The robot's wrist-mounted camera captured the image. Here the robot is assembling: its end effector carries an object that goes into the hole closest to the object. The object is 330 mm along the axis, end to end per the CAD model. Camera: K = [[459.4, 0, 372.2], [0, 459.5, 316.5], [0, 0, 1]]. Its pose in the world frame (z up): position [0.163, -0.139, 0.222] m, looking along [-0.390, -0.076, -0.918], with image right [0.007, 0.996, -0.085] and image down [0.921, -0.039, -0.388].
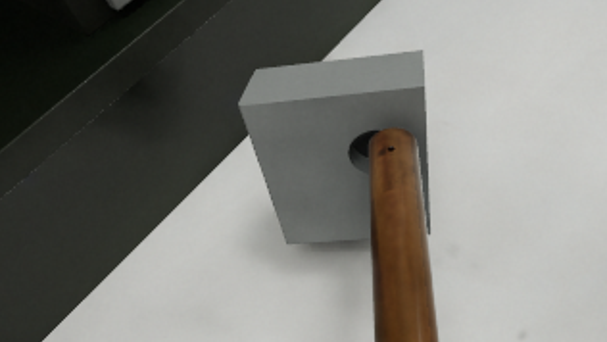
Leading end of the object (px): (392, 142)
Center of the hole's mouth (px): (378, 153)
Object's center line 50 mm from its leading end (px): (399, 237)
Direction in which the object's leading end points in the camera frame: [-0.01, -0.76, 0.65]
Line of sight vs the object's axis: 29°
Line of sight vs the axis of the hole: 30°
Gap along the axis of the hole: 2 mm
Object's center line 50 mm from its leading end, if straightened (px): (388, 238)
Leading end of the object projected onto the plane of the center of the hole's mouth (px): (392, 138)

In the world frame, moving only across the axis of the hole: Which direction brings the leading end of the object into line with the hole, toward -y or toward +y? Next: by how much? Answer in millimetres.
-y, 5 mm

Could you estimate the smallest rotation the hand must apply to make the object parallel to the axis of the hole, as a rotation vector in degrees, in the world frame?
[1, 0, -3]

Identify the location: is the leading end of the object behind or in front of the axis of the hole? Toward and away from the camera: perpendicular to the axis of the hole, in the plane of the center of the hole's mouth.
In front

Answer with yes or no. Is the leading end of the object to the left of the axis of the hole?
No

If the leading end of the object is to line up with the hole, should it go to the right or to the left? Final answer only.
Left
